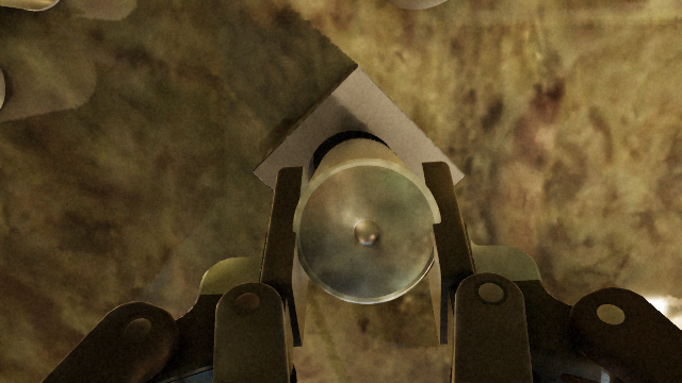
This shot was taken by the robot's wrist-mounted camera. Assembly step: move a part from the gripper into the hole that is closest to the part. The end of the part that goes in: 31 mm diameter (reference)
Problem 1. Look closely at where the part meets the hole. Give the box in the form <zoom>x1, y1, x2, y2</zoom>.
<zoom>210, 60, 460, 310</zoom>
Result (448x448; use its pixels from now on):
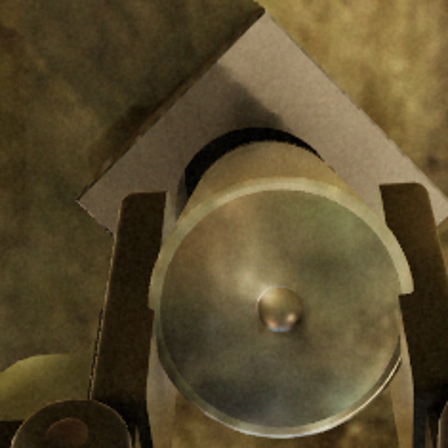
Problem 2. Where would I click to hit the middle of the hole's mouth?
[257, 209]
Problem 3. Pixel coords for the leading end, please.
[269, 222]
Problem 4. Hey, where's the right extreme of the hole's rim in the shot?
[339, 209]
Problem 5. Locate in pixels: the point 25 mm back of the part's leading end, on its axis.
[271, 240]
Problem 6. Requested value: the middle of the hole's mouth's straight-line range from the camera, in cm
21.0 cm
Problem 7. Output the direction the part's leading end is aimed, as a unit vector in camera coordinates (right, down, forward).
[0.02, -0.14, 0.99]
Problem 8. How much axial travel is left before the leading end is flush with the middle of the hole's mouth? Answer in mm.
Hard to tell from nearly end-on: probably 7 to 29 mm. A side view would help.
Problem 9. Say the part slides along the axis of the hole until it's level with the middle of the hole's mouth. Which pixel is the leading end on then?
[267, 210]
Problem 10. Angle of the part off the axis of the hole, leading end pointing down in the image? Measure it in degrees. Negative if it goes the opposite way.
5
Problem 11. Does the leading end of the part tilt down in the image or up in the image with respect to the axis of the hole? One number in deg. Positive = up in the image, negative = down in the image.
-5
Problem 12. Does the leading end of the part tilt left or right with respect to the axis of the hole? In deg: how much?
1 deg right
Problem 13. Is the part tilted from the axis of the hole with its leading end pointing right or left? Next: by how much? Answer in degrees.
1 deg right
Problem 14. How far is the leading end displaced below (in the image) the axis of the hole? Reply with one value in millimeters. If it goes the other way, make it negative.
0
